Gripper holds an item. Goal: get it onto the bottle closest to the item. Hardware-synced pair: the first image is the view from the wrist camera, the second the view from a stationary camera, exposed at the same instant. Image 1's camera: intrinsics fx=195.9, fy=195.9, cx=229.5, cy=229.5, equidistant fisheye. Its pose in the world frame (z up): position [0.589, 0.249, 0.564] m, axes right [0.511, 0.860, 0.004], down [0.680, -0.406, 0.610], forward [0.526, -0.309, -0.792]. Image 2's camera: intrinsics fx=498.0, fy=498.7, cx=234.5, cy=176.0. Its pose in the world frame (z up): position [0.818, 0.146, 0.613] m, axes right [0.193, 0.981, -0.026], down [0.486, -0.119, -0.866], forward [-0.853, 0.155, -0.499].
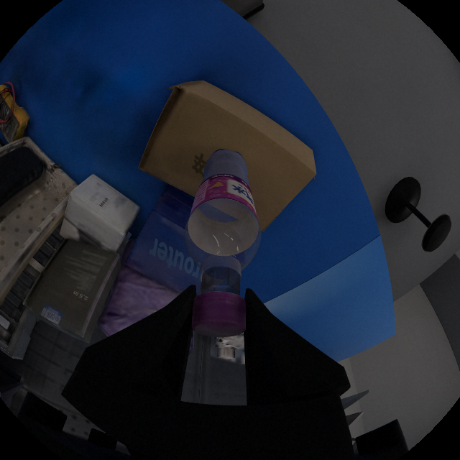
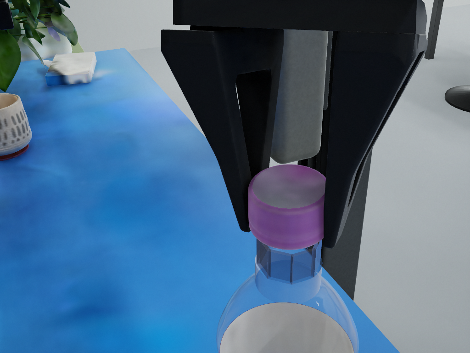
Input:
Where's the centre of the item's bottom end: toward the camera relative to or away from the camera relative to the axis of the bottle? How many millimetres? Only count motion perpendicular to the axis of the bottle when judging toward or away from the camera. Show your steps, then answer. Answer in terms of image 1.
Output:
Image 1: leading end at (219, 303), bottle at (220, 295)
Image 2: leading end at (289, 222), bottle at (289, 235)
Let g be the gap along the axis, d the offset away from image 1's camera, and s the offset to the right in image 1
s ≈ -0.3 mm
In image 1 it looks 4.8 mm out along the axis: 0.84 g + 0.55 d = 4.8
In image 2 it looks 5.0 mm out along the axis: 0.8 g - 0.57 d - 0.17 s = 5.0
Solving: g = 5.9 mm, d = -0.3 mm
Final answer: 0.3 mm toward
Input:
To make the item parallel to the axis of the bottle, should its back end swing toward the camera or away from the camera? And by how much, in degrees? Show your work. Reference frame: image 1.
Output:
If it were straight, the item would be seen about 59° from end-on
It's seen about 65° from end-on
Its back end leans 65 - 59 = 6° away from the camera, so its leading end points toward the camera
Final answer: 6° toward
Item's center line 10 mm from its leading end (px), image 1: (219, 319)
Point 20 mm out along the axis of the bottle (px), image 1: (219, 325)
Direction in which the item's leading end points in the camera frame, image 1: [0.01, -0.68, 0.73]
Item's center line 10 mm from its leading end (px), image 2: (289, 201)
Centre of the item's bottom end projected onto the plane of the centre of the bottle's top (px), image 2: (288, 235)
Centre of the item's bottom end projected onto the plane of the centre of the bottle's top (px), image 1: (219, 294)
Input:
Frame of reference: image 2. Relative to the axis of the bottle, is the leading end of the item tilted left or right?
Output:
Right
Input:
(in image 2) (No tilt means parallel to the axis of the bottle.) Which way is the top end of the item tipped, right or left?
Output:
It's tipped left.
